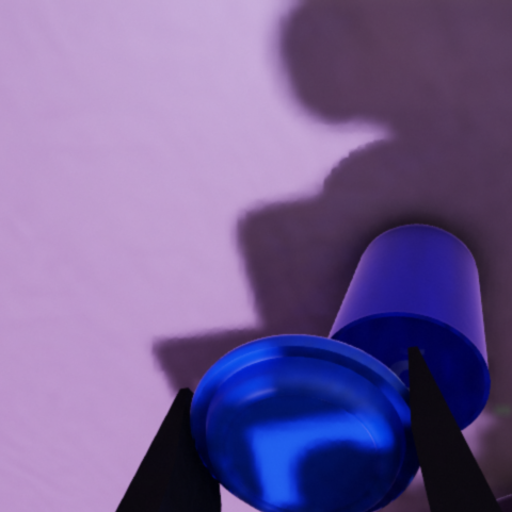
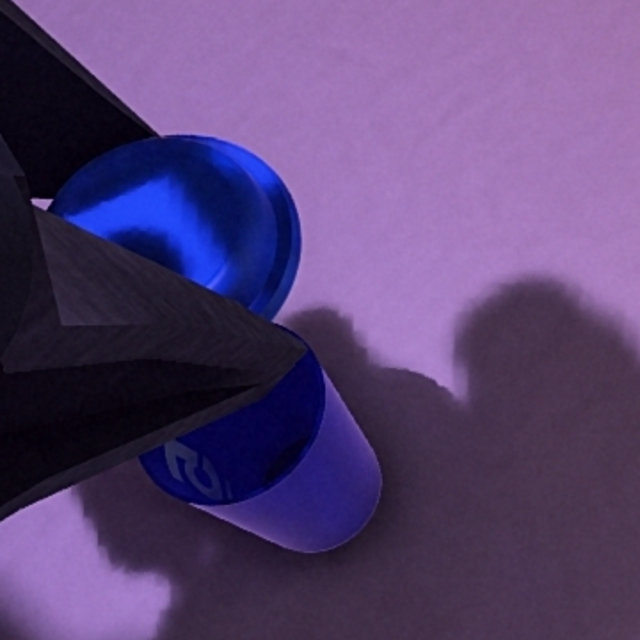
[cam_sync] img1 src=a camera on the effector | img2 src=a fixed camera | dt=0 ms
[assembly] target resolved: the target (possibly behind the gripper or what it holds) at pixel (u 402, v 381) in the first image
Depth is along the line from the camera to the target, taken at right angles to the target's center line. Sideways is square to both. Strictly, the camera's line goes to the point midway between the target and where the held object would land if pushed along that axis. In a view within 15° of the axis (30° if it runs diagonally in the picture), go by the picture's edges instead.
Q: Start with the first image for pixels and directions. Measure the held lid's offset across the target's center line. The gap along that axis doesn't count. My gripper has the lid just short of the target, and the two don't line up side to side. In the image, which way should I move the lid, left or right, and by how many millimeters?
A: Right, 14.2 mm
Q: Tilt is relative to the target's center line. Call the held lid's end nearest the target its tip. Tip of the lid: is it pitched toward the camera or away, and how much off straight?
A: Away, 5°
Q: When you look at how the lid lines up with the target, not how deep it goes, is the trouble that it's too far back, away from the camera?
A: No
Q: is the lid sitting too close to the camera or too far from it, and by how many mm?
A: too close to the camera, 1.1 mm
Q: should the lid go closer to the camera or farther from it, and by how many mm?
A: farther from the camera, 1.1 mm
